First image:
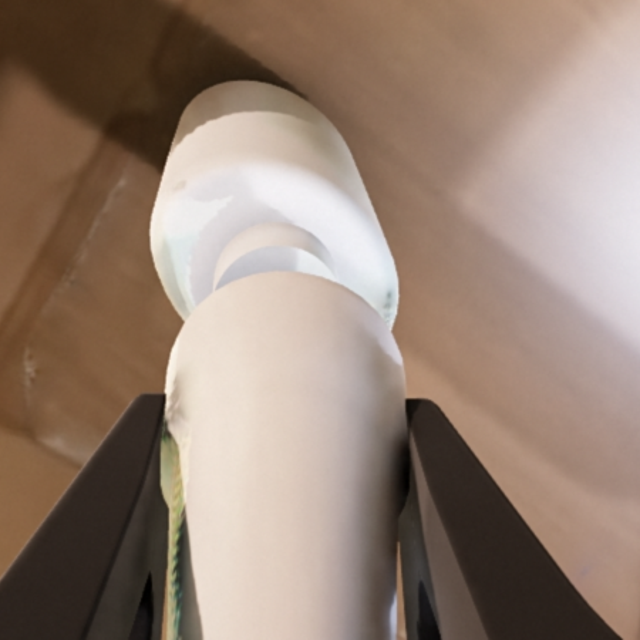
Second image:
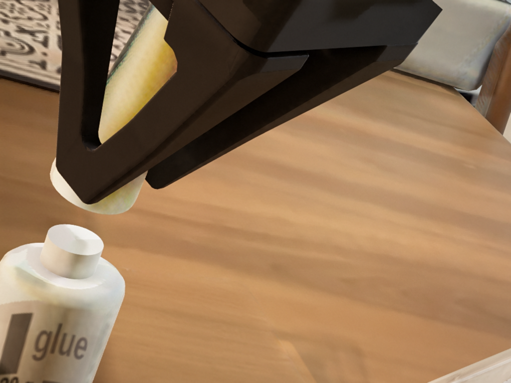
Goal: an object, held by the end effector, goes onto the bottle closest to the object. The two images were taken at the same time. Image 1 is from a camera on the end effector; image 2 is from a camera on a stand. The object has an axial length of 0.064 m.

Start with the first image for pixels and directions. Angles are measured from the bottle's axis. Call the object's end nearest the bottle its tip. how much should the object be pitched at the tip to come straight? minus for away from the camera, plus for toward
-9°
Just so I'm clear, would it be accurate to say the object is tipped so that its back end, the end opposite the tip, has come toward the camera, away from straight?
No
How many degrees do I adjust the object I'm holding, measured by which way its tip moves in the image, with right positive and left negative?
-4°
